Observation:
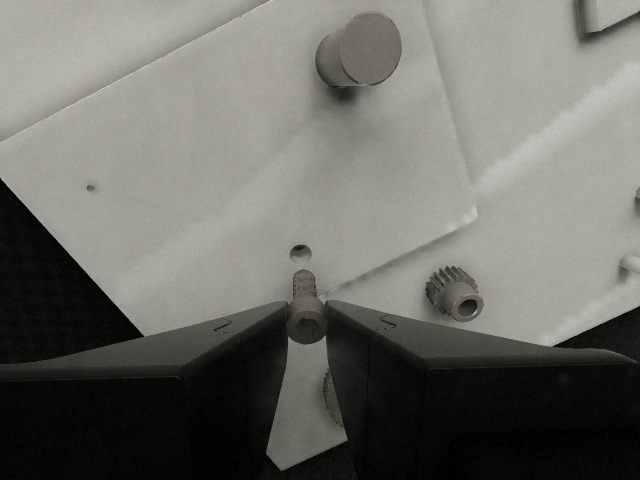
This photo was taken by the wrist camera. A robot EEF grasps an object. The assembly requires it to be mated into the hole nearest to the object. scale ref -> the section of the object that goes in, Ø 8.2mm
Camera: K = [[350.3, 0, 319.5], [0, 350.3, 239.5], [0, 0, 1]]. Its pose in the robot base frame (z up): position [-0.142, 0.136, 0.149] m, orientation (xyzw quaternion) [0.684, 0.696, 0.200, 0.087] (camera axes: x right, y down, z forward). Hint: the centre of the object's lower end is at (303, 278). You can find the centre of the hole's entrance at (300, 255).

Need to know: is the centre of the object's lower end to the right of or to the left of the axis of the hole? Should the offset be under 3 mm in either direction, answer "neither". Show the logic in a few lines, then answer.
Leading end at (303, 278), hole at (300, 255)
Gap along the axis ≈ 16.6 mm
Pushed straight in, it lands at (299, 258)
Its miss has a component of 2.2 px to the left
Scale that way ≈ 2.43 px/mm
Offset = 2.2 / 2.43 = 0.9 mm
Answer: neither
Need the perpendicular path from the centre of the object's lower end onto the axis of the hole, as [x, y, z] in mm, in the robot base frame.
[-1.8, 0.5, 0.0]
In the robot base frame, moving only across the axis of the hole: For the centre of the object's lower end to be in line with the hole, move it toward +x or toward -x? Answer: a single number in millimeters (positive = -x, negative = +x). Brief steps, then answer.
Move to the right ≈ 0.9 mm, along [-0.23, 0.97, 0.00]
Move further from the camera ≈ -1.6 mm, along [0.97, 0.23, 0.00]
x: 0.9 × -0.23 + -1.6 × 0.97 = -1.8 mm
Answer: 1.8
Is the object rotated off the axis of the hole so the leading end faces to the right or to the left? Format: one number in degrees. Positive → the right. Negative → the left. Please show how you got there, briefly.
Leading end at (303, 278)
20 mm back along its center line: (306, 311)
If it were straight, that would be at (310, 310)
The difference has a component of 4.8 px to the left
At about 3.15 px/mm, that's 4.8 / 3.15 = 1.5 mm
Its back end leans asin(1.5 / 20) = 4° that way, so its leading end points to the right
Answer: 4
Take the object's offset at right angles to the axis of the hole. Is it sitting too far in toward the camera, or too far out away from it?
Too far out away from it
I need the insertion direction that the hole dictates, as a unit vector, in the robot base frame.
[0.00, 0.00, -1.00]
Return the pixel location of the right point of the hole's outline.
(311, 252)
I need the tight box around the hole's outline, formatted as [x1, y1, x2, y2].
[289, 245, 311, 264]
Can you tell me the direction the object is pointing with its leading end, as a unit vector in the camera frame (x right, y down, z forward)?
[-0.08, -0.41, 0.91]
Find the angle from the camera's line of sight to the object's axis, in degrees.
31
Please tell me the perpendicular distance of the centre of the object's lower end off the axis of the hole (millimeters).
1.9
